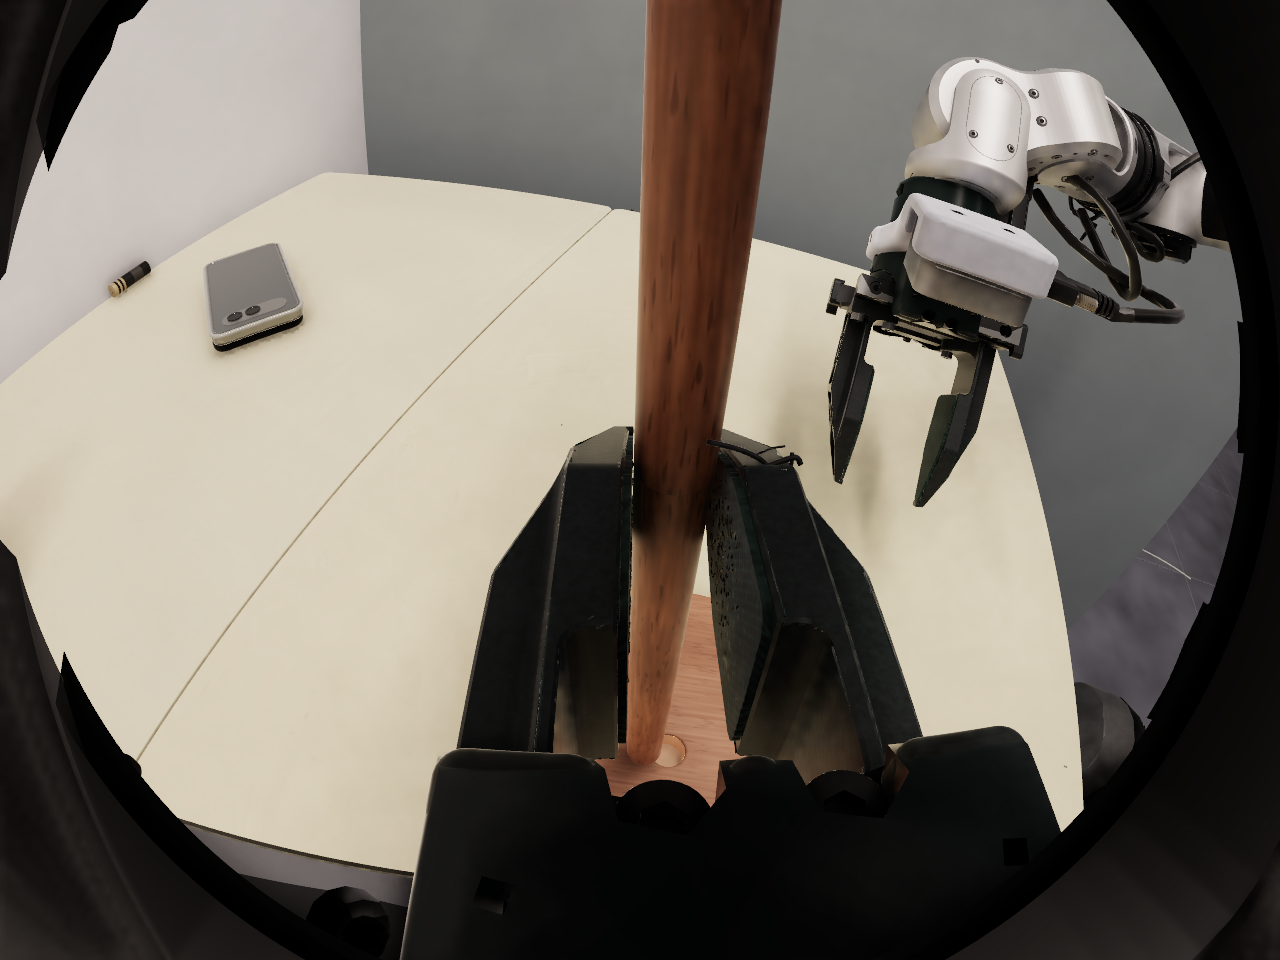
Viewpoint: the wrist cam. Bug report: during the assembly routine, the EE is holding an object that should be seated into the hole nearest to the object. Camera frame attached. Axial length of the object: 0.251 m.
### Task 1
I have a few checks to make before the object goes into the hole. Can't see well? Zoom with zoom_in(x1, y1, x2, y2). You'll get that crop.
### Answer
zoom_in(570, 700, 700, 830)
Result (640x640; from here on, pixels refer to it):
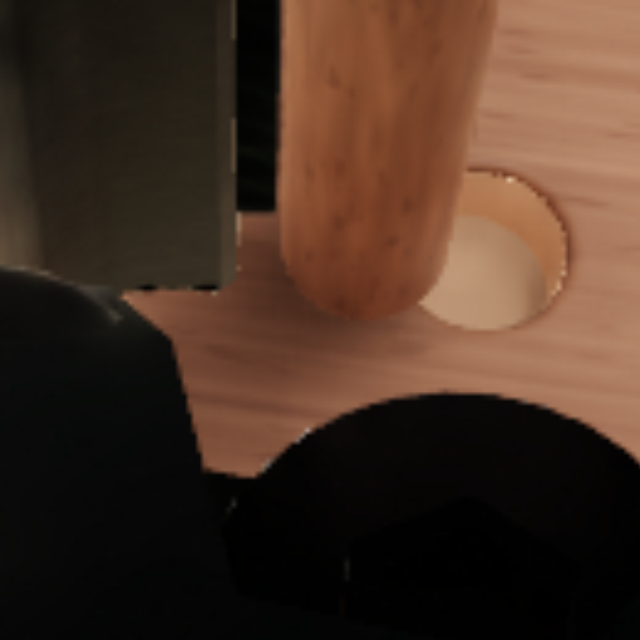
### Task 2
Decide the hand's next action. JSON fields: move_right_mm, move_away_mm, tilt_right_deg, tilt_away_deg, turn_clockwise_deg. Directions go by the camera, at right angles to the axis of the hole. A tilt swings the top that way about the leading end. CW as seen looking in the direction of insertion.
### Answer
{"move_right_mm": 8.1, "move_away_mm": 4.2, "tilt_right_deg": 3, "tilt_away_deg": 6, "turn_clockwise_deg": 0}
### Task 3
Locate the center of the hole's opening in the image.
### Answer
[483, 246]
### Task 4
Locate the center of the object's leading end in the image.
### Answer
[364, 243]
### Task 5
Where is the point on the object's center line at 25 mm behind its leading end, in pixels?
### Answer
[376, 143]
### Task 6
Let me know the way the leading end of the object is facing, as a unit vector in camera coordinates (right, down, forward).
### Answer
[-0.02, 0.64, 0.76]
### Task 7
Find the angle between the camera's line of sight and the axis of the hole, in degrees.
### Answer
22
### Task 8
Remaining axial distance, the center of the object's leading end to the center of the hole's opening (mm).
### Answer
3 mm
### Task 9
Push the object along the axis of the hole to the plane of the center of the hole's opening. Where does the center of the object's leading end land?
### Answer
[359, 258]
